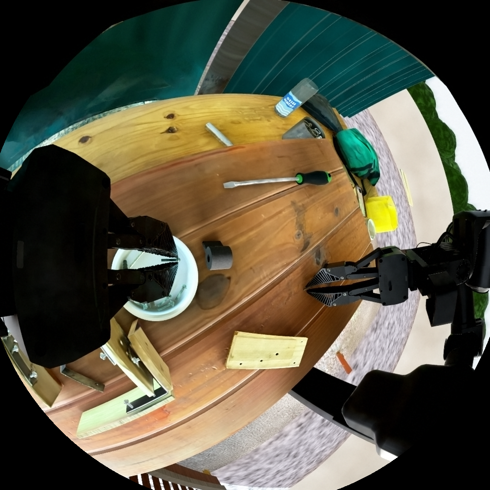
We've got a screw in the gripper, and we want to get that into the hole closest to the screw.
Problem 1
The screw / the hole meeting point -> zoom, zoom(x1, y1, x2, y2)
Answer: zoom(160, 200, 260, 300)
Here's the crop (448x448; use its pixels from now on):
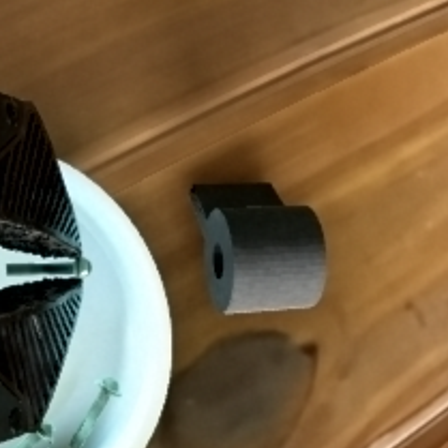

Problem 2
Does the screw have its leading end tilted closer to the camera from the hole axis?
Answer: yes

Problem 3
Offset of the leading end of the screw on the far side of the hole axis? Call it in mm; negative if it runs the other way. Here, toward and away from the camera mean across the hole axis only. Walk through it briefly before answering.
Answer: Leading end at [92, 267], hole at [218, 260]
Gap along the axis ≈ 31.7 mm
Pushed straight in, it lands at [209, 261]
Its miss has a component of 8.7 px farther from the camera
Scale that way ≈ 1.02 px/mm
Offset = 8.7 / 1.02 = 8.5 mm
So: 8.5

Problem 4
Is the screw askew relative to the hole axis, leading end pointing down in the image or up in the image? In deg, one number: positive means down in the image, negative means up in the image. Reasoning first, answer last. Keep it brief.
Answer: Leading end at [92, 267]
20 mm back along its center line: [16, 269]
If it were straight, that would be at [15, 270]
The difference has a component of 0.7 px up in the image
At about 3.95 px/mm, that's 0.7 / 3.95 = 0.2 mm
Its rear end leans asin(0.2 / 20) = 1° that way, so its leading end points down in the image
So: 1
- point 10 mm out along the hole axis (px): [180, 262]
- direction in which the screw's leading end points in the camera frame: [0.97, -0.03, 0.26]
